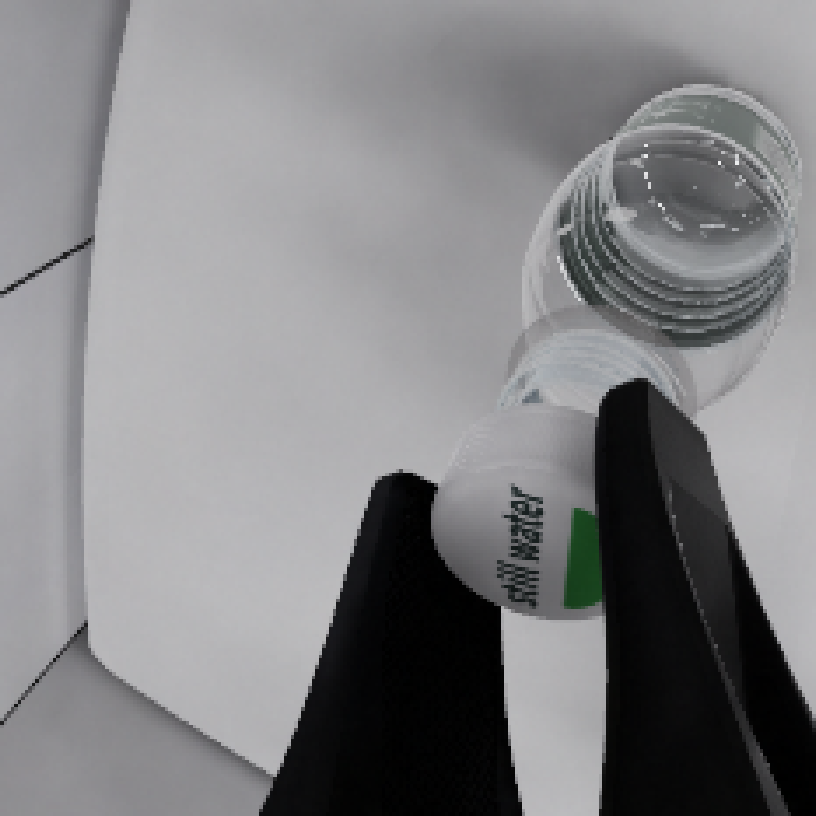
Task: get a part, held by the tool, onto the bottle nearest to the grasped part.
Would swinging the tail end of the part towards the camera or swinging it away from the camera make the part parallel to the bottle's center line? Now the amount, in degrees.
5 deg towards

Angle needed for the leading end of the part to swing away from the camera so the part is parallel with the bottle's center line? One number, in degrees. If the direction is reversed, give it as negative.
5

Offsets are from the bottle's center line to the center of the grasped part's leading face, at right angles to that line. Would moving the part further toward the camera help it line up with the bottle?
Yes

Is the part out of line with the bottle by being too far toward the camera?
No

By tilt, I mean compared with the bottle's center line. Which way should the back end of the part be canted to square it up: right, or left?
It should be canted left.

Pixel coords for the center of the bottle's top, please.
(570, 453)

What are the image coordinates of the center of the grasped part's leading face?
(557, 491)

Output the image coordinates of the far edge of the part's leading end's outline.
(525, 553)

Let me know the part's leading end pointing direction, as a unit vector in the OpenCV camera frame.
[0.23, -0.69, 0.69]

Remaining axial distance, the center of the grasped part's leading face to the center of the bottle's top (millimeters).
6 mm

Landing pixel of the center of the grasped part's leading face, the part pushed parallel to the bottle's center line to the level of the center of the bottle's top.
(569, 466)

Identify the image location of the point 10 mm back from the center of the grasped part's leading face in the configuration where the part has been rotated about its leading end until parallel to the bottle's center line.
(536, 534)

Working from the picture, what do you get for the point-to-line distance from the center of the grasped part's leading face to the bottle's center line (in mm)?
2
